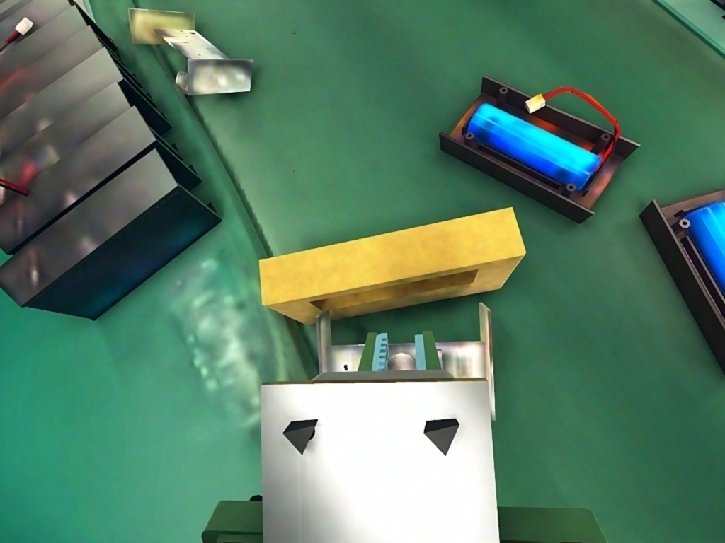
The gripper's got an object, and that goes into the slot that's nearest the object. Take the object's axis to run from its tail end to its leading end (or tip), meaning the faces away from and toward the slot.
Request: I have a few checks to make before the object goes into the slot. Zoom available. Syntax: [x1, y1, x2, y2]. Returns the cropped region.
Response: [220, 170, 530, 480]
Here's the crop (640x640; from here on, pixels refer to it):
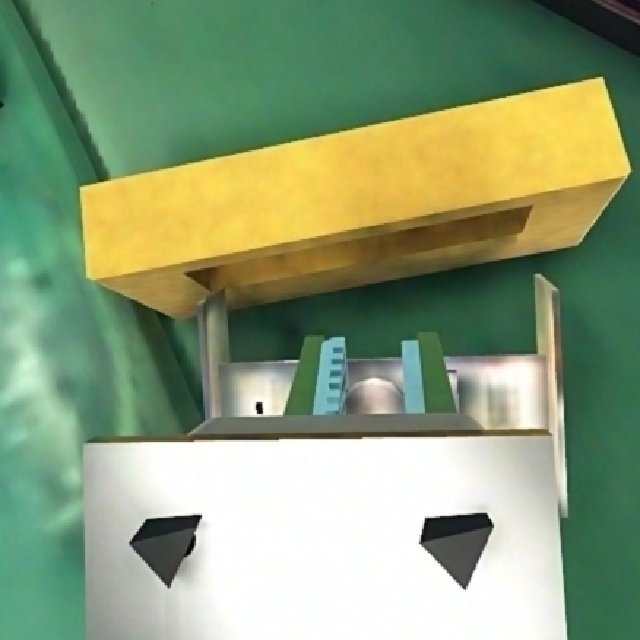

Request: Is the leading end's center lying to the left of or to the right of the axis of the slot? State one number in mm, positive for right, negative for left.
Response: 1.8

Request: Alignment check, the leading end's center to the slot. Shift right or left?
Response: left

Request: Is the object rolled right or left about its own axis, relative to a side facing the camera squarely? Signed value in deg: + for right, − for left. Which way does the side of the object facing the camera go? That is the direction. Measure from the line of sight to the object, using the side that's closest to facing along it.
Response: -3

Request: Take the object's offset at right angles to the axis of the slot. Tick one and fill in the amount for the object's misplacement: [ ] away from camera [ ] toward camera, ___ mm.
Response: Toward camera, 3.1 mm

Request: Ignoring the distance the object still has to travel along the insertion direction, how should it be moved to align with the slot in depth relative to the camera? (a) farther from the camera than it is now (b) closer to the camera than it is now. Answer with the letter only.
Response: a

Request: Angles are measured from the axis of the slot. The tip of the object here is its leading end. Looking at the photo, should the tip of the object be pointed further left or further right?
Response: It should be pointed further left.

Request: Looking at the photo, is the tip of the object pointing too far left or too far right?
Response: It's pointing too far right.

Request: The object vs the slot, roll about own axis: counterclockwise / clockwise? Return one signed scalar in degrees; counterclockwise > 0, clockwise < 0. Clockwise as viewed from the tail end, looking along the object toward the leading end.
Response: 0

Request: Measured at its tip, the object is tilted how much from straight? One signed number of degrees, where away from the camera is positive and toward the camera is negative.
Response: -21°

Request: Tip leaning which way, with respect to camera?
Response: Toward the camera.

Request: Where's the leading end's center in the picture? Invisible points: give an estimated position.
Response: x=373, y=288

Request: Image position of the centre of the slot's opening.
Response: x=358, y=252

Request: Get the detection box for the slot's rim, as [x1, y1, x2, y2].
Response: [182, 204, 533, 291]

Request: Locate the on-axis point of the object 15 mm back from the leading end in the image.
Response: x=377, y=360

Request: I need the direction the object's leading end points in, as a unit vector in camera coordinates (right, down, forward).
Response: [-0.06, -1.00, -0.06]

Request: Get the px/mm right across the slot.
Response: 4.7

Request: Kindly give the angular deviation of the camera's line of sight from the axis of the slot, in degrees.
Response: 76

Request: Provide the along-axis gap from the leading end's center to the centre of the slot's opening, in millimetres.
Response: 8.8
